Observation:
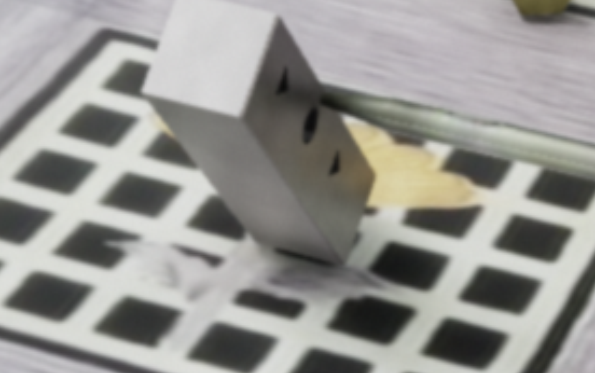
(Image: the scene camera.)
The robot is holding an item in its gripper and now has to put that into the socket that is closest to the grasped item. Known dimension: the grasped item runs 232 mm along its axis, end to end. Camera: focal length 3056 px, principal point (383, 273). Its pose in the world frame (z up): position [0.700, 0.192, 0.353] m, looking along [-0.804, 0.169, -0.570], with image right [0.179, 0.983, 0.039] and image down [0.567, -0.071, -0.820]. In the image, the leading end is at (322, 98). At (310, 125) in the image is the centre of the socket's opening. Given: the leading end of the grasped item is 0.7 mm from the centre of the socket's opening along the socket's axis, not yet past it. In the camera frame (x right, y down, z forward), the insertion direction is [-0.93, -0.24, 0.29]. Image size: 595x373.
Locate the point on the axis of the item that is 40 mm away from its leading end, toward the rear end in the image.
(515, 145)
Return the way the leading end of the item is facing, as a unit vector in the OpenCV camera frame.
[-0.89, -0.23, 0.40]
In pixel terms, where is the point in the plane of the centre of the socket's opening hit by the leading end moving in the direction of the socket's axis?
(319, 97)
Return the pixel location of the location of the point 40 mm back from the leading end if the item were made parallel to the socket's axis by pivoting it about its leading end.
(523, 148)
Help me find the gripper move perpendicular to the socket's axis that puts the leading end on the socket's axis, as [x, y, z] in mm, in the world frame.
[3.4, -2.2, -3.8]
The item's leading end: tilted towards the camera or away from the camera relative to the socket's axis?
away
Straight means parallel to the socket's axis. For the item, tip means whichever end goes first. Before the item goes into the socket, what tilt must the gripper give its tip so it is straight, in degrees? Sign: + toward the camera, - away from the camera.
+6.6°
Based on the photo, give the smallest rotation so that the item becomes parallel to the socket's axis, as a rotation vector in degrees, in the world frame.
[-3, 2, 5]
